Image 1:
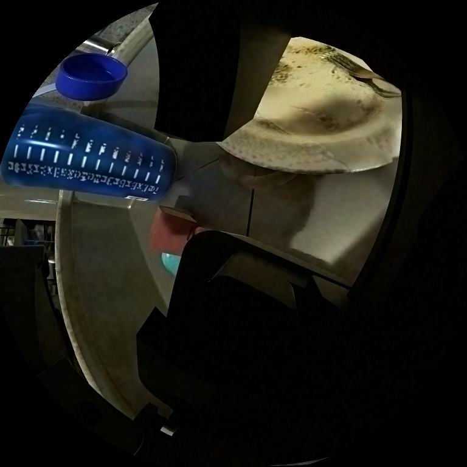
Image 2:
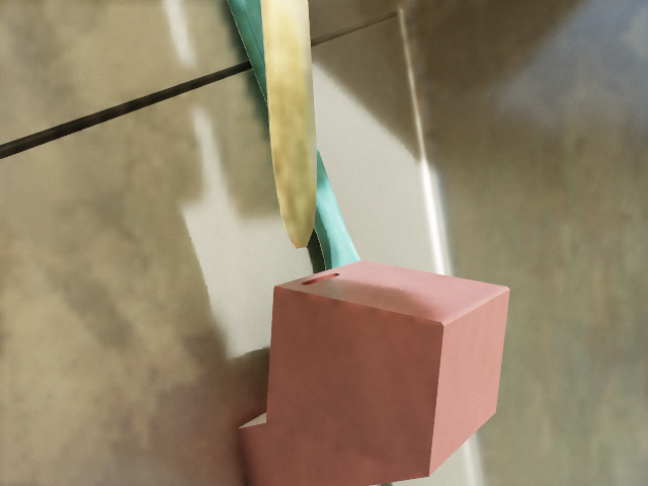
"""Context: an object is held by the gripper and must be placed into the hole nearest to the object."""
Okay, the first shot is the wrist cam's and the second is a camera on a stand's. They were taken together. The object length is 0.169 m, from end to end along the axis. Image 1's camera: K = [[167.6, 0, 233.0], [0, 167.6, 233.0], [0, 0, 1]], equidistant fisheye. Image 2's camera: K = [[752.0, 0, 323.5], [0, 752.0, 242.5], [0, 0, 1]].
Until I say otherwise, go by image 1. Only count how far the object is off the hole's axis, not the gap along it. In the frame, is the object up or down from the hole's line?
It's up from the line in the frame.
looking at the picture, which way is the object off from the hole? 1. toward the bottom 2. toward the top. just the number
2
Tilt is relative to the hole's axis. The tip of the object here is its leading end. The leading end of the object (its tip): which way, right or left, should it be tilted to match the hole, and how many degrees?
Right, 7.3°
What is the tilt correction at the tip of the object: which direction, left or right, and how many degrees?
Right, 7.3°
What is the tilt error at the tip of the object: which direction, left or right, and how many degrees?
Left, 7.3°
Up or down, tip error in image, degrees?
Up 6.9°
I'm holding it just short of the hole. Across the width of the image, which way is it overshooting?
To the right.
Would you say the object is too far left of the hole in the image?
No
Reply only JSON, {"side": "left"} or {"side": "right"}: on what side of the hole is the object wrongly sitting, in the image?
{"side": "right"}
